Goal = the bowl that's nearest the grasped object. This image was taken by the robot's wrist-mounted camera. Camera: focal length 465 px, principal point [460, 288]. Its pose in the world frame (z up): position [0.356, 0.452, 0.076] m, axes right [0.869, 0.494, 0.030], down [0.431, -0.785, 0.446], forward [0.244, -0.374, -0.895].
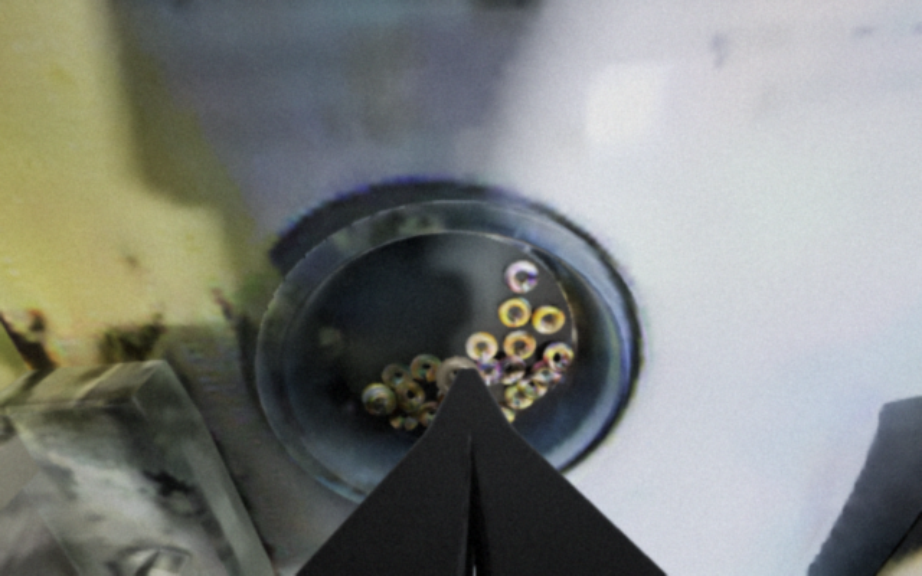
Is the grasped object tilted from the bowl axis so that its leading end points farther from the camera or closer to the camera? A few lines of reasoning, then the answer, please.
Leading end at [457, 374]
10 mm back along its center line: [458, 395]
If it were straight, that would be at [458, 399]
The difference has a component of 4.5 px closer to the camera
At about 3.35 px/mm, that's 4.5 / 3.35 = 1.3 mm
Its tail end leans asin(1.3 / 10) = 7° that way, so its leading end points farther from the camera
Answer: farther
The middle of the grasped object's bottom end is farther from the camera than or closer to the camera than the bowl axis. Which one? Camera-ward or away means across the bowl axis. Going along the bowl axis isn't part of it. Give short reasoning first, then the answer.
Leading end at [457, 374], bowl at [454, 392]
Gap along the axis ≈ 15.1 mm
Pushed straight in, it lands at [456, 341]
Its miss has a component of 51.2 px closer to the camera
Scale that way ≈ 2.79 px/mm
Offset = 51.2 / 2.79 = 18.4 mm
Answer: closer
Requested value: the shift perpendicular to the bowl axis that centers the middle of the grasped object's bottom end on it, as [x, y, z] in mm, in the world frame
[8.6, -16.2, 0.0]
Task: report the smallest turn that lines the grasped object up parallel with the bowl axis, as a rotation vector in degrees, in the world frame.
[6, 5, 0]
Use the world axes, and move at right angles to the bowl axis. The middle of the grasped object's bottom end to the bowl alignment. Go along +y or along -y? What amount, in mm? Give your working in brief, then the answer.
Move right ≈ -0.9 mm, along [0.86, 0.51, 0.00]
Move farther from the camera ≈ 18.4 mm, along [0.51, -0.86, 0.00]
y: -0.9 × 0.51 + 18.4 × -0.86 = -16.3 mm
Answer: 16.3 mm -y
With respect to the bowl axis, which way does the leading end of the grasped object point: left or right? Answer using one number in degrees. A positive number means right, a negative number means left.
1
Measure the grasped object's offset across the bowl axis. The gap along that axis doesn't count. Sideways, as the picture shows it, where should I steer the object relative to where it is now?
Further left
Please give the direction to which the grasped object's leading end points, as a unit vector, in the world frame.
[0.08, -0.11, -0.99]
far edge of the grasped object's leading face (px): [458, 393]
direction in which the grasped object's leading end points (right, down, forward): [-0.02, -0.32, 0.95]
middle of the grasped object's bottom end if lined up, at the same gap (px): [455, 428]
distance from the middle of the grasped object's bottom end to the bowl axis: 18.4 mm
